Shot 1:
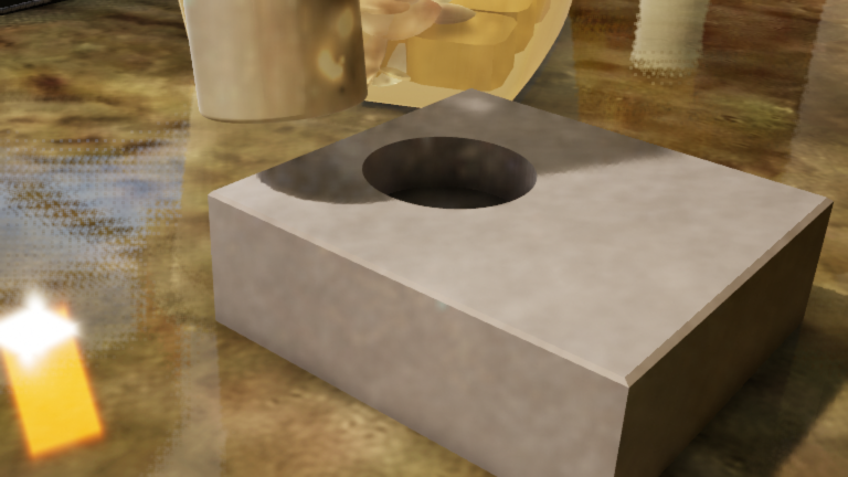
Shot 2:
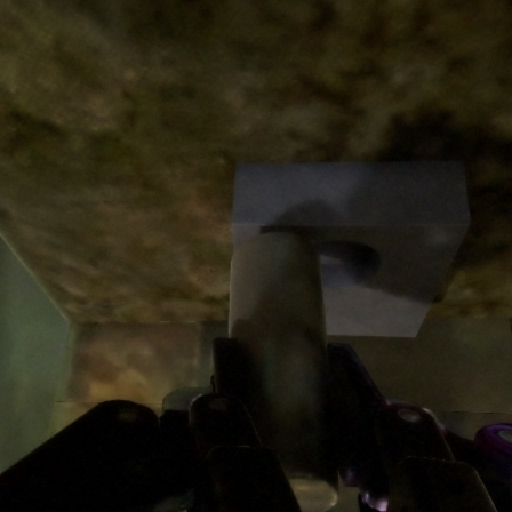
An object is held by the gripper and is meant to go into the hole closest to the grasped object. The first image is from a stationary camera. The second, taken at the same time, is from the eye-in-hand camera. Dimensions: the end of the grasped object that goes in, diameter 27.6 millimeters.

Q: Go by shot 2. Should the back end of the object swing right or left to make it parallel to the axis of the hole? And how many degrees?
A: left, 3.2°
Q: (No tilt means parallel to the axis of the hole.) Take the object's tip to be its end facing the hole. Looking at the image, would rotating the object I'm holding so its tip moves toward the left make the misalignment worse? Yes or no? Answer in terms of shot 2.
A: Yes
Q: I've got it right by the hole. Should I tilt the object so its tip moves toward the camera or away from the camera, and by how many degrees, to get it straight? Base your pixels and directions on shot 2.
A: Tip toward the camera, 10.5°
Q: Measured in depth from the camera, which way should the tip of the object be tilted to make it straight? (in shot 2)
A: Toward the camera
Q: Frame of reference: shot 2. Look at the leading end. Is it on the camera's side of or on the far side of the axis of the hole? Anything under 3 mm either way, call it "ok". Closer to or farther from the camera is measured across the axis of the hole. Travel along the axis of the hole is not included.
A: camera's side
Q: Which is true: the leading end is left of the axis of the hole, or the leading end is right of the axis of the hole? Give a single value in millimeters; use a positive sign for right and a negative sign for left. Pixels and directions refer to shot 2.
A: -19.1
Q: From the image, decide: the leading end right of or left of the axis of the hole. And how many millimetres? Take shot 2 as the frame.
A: left, 19.1 mm
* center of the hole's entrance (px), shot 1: (449, 170)
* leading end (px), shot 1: (284, 105)
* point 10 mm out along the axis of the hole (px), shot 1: (453, 116)
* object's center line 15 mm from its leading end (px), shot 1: (273, 12)
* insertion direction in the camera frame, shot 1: [-0.04, 0.88, 0.47]
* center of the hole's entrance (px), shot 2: (335, 265)
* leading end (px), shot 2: (275, 262)
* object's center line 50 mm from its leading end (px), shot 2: (278, 400)
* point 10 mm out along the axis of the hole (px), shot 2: (335, 290)
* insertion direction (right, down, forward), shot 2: [0.10, -0.91, 0.40]
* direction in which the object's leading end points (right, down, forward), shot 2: [0.08, -0.82, 0.57]
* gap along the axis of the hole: 11.9 mm
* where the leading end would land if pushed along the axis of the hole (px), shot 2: (276, 231)
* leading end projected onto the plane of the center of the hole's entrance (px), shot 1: (286, 171)
